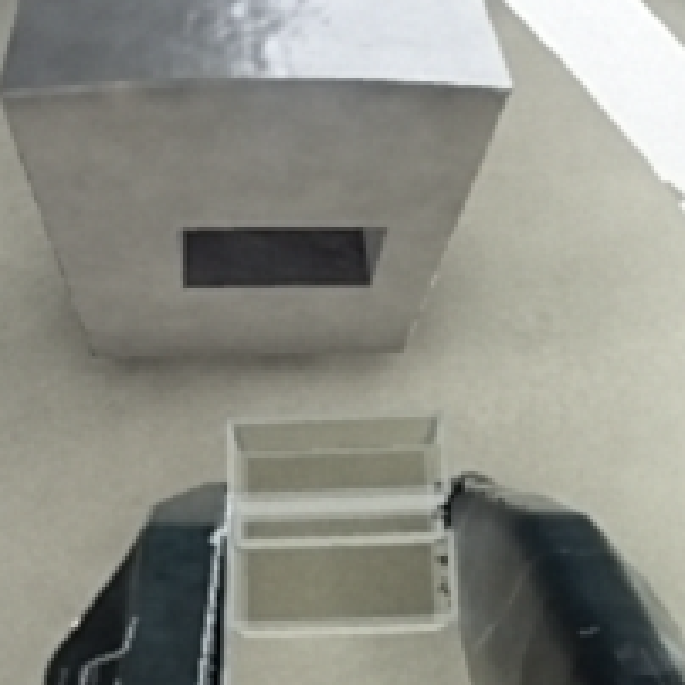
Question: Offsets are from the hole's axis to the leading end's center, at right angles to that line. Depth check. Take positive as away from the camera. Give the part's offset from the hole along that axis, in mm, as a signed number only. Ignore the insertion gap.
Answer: +4.1

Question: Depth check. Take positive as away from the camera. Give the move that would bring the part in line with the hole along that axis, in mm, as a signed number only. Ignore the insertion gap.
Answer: -4.1

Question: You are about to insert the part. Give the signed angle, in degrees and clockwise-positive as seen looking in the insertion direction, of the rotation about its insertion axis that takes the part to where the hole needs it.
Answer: +7°

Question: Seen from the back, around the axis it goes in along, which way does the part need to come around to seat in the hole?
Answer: Clockwise

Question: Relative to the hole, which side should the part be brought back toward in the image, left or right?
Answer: Left

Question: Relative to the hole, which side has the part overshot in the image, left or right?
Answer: Right

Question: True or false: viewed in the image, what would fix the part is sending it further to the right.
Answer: False

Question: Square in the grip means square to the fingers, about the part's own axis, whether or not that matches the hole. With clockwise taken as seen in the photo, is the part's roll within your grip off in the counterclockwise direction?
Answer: Yes
